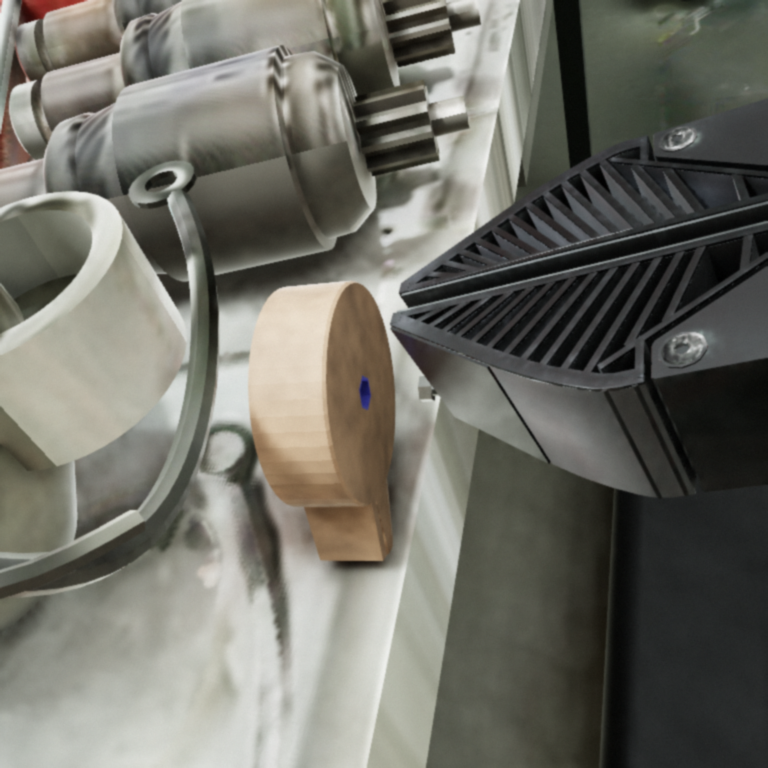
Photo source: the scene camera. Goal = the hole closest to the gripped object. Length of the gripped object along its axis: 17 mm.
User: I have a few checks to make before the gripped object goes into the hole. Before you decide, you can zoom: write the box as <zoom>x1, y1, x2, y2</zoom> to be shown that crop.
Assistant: <zoom>320, 320, 450, 450</zoom>
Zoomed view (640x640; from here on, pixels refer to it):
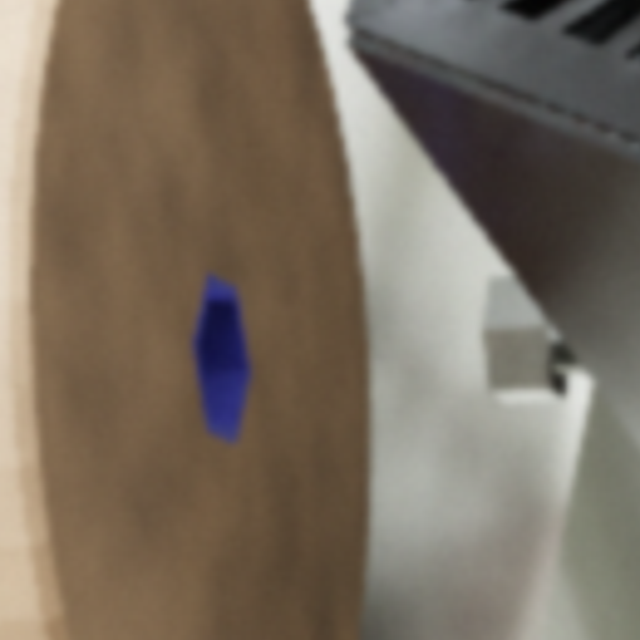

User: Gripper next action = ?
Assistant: It's lined up and straight, so guide it straight in.

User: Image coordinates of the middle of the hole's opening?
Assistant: (222, 358)

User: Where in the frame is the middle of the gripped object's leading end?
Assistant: (497, 339)

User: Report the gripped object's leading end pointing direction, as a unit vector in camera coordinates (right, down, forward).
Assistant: [-0.96, 0.04, 0.27]

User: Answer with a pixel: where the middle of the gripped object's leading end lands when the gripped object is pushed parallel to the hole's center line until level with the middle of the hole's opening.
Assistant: (223, 354)

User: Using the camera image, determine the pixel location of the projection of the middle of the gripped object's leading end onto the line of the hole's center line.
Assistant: (496, 344)
